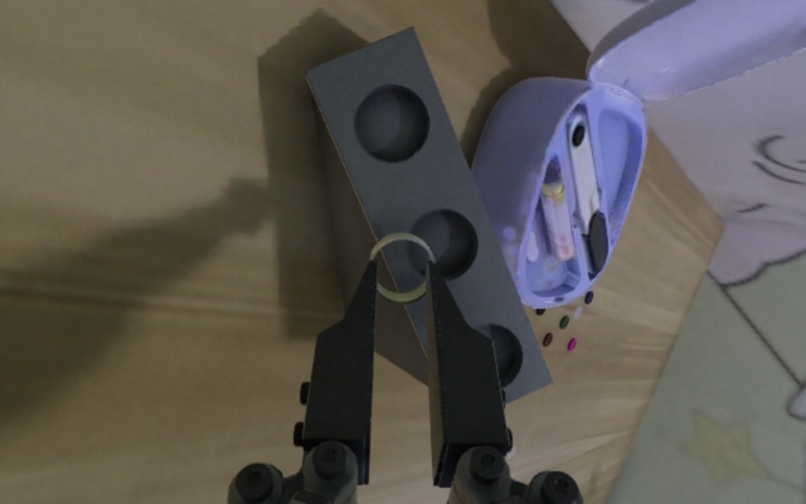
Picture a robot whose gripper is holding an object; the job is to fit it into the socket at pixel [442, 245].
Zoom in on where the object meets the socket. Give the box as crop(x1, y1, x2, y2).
crop(290, 130, 560, 400)
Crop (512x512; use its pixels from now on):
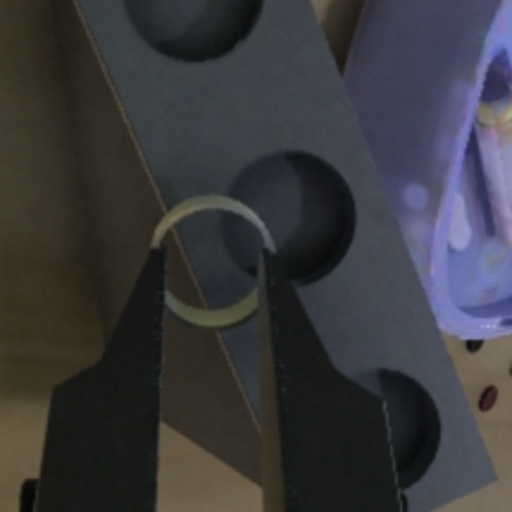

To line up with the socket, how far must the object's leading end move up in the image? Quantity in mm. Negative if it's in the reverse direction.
+5

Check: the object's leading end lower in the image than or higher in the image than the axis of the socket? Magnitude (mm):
5 mm lower

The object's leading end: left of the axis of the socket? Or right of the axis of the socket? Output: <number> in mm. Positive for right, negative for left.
-14

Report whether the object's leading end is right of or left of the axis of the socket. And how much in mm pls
14 mm left

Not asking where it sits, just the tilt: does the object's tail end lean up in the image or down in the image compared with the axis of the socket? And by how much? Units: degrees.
1 degree down

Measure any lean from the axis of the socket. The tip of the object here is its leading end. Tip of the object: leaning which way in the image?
Right

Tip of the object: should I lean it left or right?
Left.

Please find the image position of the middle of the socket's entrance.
(288, 219)

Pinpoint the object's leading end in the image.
(210, 255)

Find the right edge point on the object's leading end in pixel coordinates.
(271, 255)

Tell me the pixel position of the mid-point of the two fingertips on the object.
(212, 251)

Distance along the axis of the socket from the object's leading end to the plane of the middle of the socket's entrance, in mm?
Unclear from nearly end-on: about 4 to 22 mm. A side view would settle it.

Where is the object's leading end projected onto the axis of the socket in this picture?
(299, 226)

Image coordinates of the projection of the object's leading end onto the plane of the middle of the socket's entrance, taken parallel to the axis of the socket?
(204, 247)
